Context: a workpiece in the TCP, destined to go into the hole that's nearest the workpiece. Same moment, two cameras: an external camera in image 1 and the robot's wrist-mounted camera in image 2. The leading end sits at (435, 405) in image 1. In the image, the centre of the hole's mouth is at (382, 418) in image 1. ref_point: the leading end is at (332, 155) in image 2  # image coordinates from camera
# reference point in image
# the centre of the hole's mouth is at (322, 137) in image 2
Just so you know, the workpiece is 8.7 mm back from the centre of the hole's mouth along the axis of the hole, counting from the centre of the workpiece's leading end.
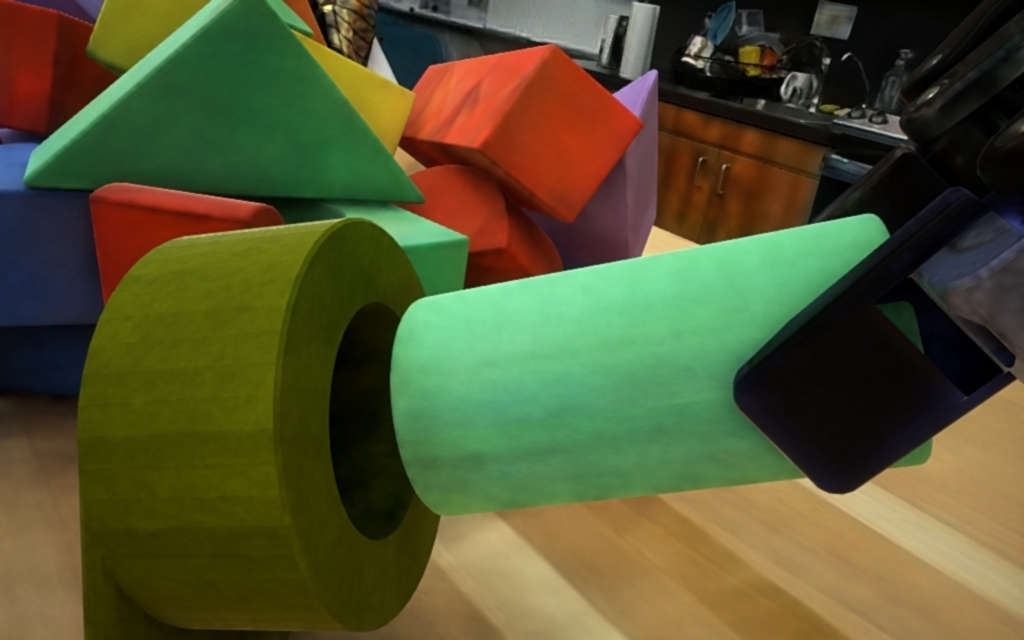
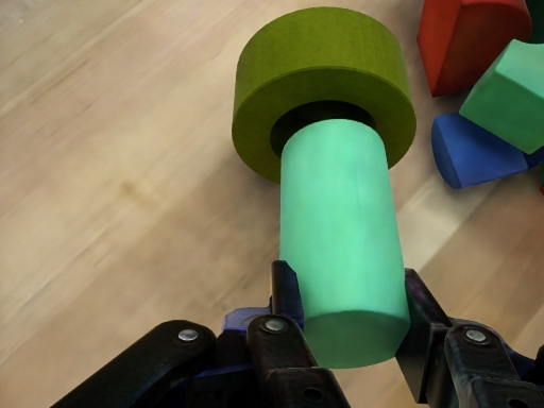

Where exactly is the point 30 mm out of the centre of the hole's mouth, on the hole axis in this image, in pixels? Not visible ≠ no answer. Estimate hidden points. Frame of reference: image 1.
(554, 409)

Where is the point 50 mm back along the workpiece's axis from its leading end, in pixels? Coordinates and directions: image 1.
(734, 360)

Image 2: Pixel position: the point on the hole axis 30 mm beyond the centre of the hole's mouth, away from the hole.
(326, 203)

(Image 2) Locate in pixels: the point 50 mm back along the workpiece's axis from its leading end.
(341, 270)

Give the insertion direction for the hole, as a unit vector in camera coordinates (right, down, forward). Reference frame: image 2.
[0.02, -0.82, 0.57]

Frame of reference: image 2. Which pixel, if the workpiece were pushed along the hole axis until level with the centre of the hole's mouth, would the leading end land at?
(331, 137)

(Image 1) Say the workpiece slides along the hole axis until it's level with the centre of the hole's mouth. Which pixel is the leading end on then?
(387, 407)

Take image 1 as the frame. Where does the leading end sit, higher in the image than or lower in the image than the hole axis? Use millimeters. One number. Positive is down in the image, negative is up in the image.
-1.7

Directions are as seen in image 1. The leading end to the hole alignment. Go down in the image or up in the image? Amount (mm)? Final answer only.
down, 1.7 mm

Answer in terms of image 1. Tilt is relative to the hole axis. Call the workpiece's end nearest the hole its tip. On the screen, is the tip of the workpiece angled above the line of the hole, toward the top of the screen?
No

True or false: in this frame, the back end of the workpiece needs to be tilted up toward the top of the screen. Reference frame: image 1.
False

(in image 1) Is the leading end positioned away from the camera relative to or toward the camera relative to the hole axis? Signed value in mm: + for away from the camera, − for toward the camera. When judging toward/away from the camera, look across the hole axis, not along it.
2.5

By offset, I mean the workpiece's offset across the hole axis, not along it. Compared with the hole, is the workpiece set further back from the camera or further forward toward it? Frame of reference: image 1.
Further back

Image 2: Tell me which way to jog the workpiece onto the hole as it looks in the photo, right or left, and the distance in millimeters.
Left, 3.0 millimeters

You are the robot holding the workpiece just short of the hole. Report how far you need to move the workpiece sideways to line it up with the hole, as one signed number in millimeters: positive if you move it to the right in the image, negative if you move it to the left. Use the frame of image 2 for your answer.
-3.0 mm

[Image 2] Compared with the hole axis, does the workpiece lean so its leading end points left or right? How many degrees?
left, 1°

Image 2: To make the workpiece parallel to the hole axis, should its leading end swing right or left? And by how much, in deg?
right, 1°
